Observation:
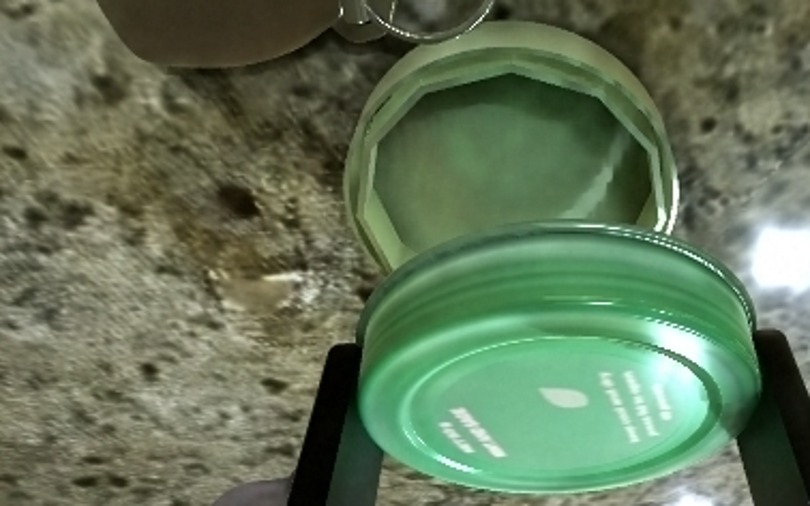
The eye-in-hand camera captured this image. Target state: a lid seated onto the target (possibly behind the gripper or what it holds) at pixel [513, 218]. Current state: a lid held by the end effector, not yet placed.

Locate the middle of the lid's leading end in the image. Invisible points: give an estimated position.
(556, 355)
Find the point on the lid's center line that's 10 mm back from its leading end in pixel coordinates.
(558, 402)
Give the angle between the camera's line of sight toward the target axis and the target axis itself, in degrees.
36.4 degrees
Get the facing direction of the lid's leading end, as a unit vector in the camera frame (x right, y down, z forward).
[-0.03, -0.83, 0.56]
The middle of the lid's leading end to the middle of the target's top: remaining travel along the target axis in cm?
2.77 cm
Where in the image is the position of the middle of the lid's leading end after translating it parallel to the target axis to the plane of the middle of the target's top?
(552, 259)
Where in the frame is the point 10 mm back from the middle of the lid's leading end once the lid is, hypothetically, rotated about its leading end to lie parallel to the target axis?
(558, 397)
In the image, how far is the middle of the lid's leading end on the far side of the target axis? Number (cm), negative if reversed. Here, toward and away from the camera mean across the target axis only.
1.10
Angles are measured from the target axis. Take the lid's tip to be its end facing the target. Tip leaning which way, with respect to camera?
Toward the camera.
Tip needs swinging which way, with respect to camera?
Away from the camera.
